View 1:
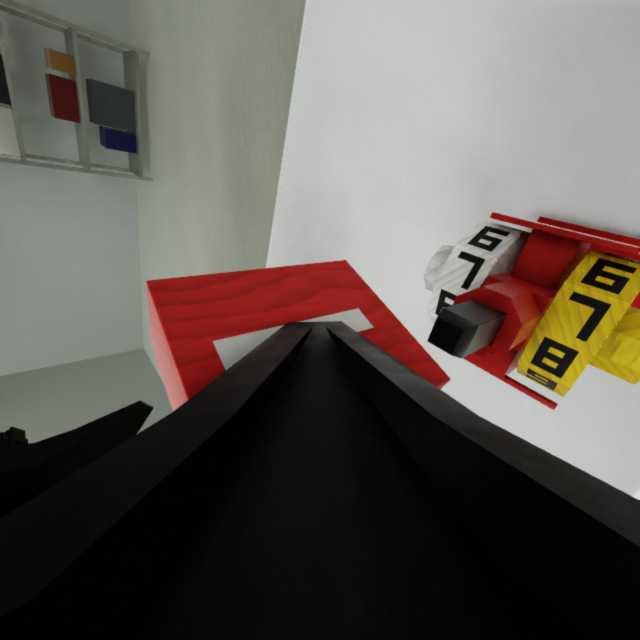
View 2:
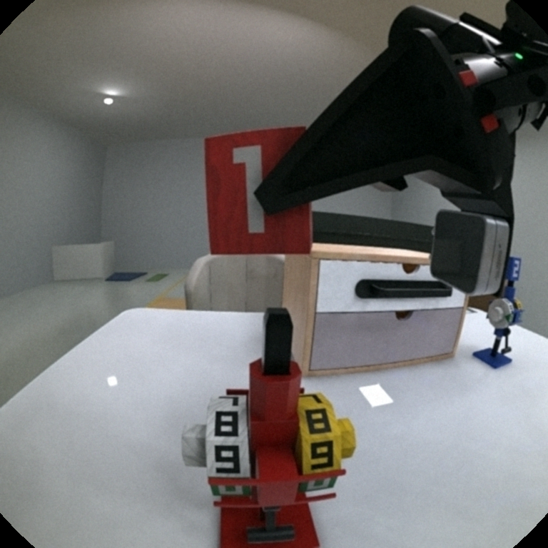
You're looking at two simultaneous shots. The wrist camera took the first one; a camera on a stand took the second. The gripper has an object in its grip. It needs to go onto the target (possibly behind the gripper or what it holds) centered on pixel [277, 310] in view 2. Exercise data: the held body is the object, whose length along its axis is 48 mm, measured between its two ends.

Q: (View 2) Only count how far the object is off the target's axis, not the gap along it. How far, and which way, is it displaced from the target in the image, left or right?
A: 7.3 mm left
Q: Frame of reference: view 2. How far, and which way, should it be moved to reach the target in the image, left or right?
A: 7.3 mm right
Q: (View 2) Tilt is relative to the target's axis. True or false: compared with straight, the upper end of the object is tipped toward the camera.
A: True
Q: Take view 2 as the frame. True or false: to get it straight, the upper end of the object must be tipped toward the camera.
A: False
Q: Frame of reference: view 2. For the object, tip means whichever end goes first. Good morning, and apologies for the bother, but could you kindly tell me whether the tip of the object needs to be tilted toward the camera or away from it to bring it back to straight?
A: Toward
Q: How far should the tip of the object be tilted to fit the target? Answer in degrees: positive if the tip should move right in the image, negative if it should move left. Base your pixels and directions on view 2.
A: -5°
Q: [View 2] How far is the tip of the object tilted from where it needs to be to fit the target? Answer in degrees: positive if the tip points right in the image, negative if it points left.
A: +5°
